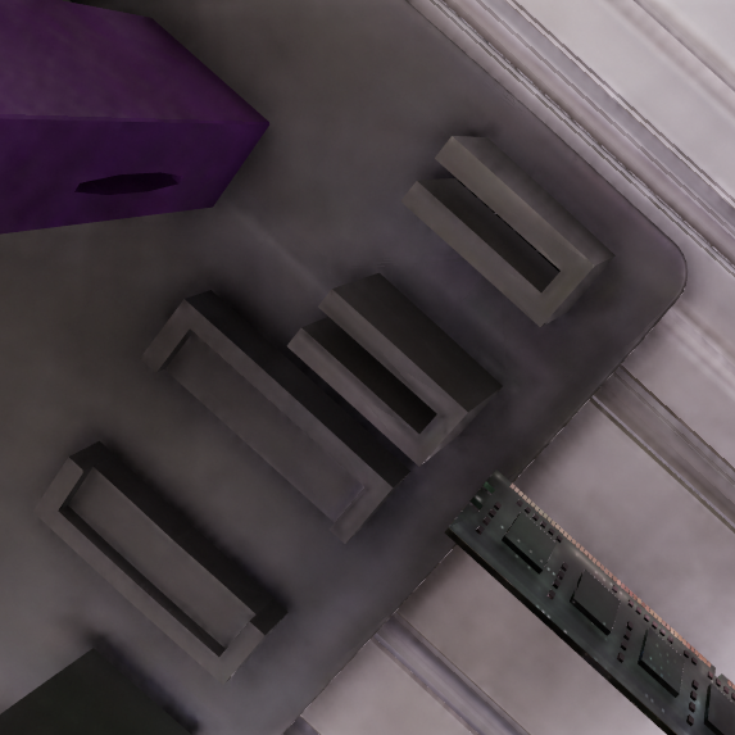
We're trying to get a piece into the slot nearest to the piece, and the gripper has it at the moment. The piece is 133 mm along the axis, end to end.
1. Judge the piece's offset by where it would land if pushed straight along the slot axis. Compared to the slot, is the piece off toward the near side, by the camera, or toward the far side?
Toward the near side, 5.5 mm.
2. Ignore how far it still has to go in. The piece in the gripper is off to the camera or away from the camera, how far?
To the camera, 5.5 mm.
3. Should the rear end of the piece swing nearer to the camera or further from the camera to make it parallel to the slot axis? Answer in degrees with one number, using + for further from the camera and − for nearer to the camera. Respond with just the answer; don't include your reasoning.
0
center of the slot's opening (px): (133, 183)
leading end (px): (472, 498)
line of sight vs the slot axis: 66°
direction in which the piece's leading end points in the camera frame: [-0.75, -0.66, 0.02]
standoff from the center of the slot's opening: 81.3 mm
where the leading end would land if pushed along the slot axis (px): (116, 180)
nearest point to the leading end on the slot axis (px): (478, 490)
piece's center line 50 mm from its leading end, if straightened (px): (694, 695)
